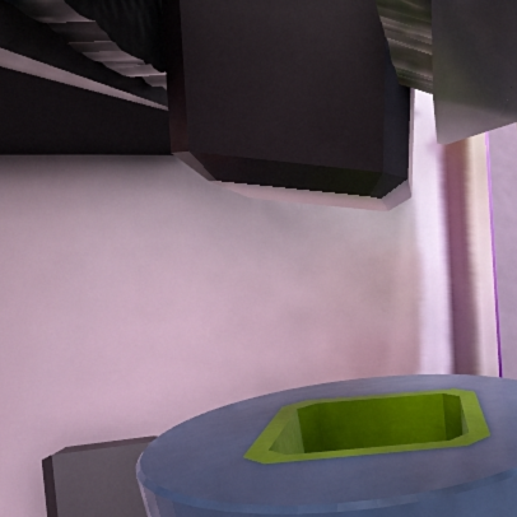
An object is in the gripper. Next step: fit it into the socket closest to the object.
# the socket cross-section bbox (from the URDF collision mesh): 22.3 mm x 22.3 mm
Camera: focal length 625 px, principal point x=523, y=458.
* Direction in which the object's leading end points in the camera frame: [-0.08, 0.96, 0.28]
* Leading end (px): x=309, y=197
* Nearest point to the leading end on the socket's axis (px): x=347, y=198
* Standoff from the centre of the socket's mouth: 25.8 mm
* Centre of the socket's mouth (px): x=375, y=419
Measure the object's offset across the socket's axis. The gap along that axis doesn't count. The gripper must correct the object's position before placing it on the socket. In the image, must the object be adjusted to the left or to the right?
To the right
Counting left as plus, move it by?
-4.0 mm
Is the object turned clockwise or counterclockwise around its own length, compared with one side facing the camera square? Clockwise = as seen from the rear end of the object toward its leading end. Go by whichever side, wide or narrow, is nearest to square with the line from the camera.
Clockwise
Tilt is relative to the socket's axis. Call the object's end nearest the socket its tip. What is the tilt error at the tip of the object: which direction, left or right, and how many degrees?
Left, 8°
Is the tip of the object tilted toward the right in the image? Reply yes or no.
no
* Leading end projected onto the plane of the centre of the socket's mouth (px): x=343, y=431
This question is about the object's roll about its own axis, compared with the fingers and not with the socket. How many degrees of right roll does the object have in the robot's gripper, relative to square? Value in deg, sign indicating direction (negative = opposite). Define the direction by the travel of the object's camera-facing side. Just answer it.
1
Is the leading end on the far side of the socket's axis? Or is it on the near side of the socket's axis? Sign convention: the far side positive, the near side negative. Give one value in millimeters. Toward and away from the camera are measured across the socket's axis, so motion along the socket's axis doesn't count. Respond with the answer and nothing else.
-3.7
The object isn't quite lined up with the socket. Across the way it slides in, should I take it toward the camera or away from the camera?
away
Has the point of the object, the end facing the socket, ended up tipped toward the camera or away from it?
Toward the camera
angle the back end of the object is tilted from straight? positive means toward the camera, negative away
-2°
